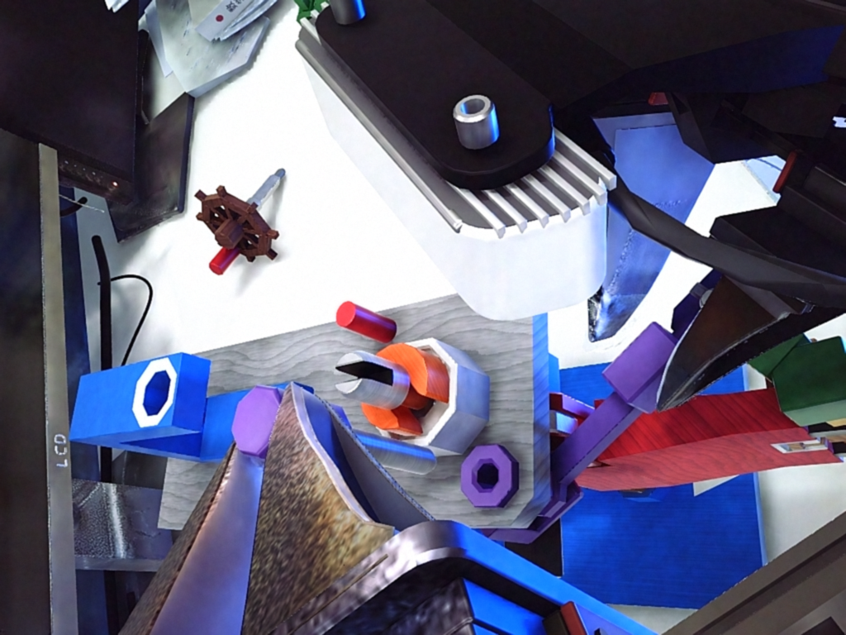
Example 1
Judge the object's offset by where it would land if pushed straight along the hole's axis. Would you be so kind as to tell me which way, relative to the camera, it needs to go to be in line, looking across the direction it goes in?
Away from the camera
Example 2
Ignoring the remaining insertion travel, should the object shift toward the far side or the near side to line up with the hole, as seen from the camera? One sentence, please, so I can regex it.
It should shift toward the far side.
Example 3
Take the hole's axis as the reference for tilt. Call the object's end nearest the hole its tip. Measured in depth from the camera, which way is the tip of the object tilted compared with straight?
Away from the camera
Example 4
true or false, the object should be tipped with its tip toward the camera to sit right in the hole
true
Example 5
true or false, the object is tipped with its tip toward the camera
false
